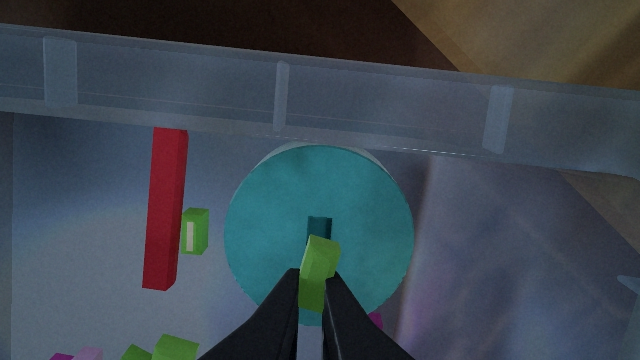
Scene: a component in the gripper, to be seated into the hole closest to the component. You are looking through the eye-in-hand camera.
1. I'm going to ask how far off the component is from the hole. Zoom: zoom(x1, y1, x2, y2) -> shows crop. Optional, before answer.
zoom(250, 170, 410, 330)
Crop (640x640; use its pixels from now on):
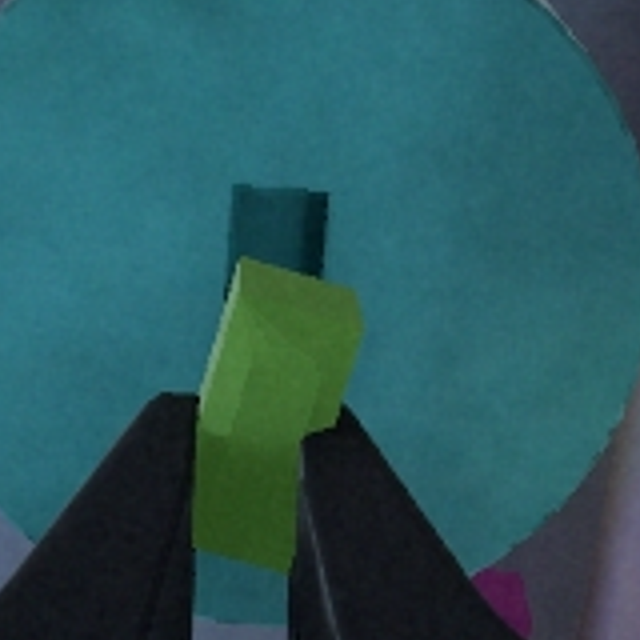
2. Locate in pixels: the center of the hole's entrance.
[274, 281]
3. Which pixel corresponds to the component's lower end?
[263, 387]
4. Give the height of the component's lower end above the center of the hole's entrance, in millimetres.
35.3
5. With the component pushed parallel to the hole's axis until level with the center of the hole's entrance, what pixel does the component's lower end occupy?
[272, 226]
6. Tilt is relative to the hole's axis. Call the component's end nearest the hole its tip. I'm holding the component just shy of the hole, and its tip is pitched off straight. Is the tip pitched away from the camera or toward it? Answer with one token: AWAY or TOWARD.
AWAY
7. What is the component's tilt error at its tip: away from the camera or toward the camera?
The tip is off by 6° away from the camera.
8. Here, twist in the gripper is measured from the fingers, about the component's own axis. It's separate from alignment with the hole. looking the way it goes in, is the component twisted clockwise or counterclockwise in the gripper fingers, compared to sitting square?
clockwise
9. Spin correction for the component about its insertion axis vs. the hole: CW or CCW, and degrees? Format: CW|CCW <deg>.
CCW 12
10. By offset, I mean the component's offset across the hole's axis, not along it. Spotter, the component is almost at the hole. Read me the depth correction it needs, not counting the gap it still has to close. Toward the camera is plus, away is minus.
-4.9 mm
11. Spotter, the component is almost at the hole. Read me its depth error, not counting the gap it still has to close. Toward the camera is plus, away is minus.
+4.9 mm
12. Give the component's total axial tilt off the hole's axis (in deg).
6
